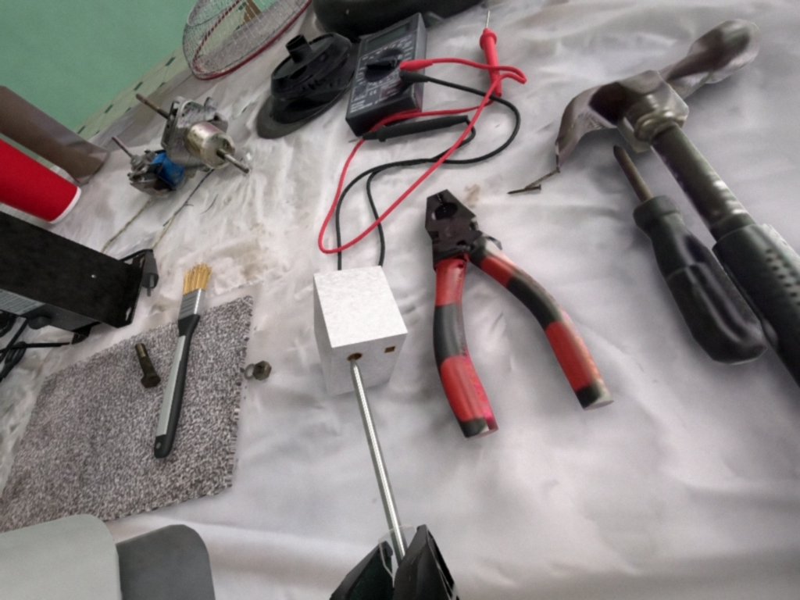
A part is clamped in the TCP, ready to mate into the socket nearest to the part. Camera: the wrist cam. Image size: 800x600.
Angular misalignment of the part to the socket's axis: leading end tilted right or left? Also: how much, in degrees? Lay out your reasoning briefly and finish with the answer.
Leading end at (352, 360)
50 mm back along its center line: (378, 460)
If it were straight, that would be at (381, 461)
The difference has a component of 2.5 px left
At about 2.39 px/mm, that's 2.5 / 2.39 = 1.0 mm
Its rear end leans asin(1.0 / 50) = 1° that way, so its leading end points right
Final answer: Right, 1°
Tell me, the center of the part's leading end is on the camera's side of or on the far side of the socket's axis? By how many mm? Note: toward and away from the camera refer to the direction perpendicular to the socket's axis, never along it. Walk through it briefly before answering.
Leading end at (352, 360), socket at (354, 357)
Gap along the axis ≈ 2.7 mm
Pushed straight in, it lands at (351, 355)
Its miss has a component of 2.2 px towards the camera
Scale that way ≈ 0.86 px/mm
Offset = 2.2 / 0.86 = 2.6 mm
Final answer: Camera's side, 2.6 mm
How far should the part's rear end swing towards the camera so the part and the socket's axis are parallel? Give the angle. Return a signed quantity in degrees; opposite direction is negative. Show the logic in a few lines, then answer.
If it were straight, the part would be seen about 64° from end-on
It's seen about 60° from end-on
Its rear end leans 64 - 60 = 4° towards the camera, so its leading end points away from the camera
Final answer: -4
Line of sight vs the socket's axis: 64°
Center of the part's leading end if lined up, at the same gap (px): (356, 361)
